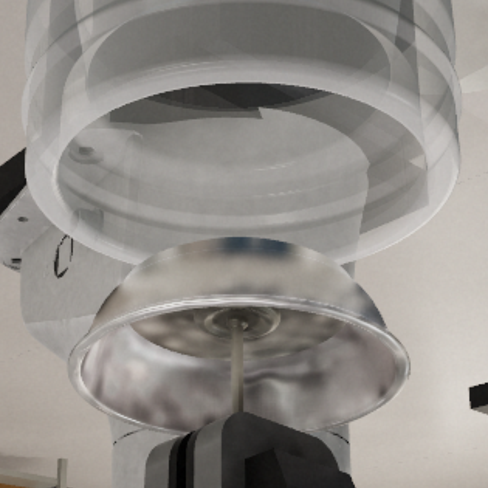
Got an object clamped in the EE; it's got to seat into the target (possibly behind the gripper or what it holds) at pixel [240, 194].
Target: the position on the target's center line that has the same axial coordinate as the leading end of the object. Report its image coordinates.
[241, 273]
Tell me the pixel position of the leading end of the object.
[237, 288]
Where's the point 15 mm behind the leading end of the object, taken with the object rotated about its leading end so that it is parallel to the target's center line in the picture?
[237, 386]
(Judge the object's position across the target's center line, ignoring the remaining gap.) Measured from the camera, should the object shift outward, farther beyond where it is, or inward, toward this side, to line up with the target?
Inward
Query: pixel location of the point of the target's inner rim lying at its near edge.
[240, 85]
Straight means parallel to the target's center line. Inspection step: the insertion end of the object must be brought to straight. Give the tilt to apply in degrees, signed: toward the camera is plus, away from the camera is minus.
5.9°
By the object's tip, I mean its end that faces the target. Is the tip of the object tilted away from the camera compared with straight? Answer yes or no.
yes
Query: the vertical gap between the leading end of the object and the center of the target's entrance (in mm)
13 mm
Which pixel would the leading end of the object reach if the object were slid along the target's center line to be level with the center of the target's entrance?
[236, 210]
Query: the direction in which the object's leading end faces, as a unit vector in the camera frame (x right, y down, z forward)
[0.02, -0.91, 0.42]
